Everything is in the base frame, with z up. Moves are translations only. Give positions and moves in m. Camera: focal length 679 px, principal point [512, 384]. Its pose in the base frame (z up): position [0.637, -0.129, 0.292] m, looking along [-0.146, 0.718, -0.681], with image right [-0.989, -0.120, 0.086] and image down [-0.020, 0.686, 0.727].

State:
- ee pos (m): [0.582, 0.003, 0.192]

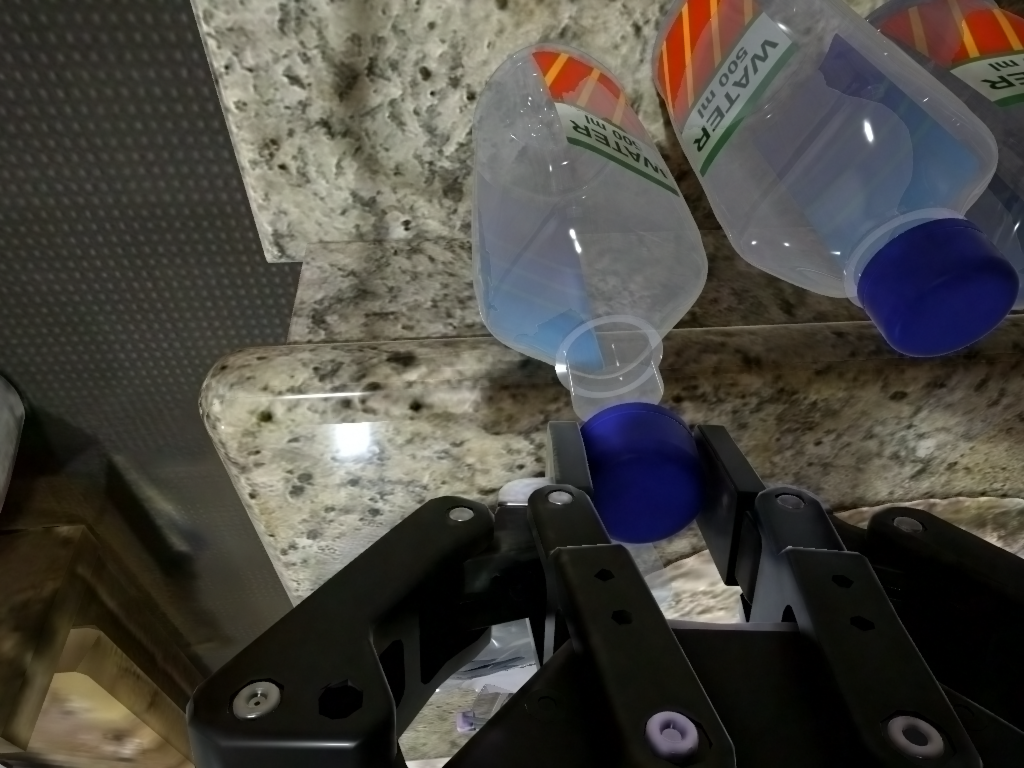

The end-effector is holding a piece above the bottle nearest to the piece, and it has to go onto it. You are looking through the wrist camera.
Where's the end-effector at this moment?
[0.582, 0.003, 0.192]
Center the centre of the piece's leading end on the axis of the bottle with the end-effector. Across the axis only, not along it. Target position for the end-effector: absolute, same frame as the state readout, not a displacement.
[0.582, 0.003, 0.192]
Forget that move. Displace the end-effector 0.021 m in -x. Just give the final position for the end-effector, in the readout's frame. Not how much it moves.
[0.561, 0.003, 0.192]
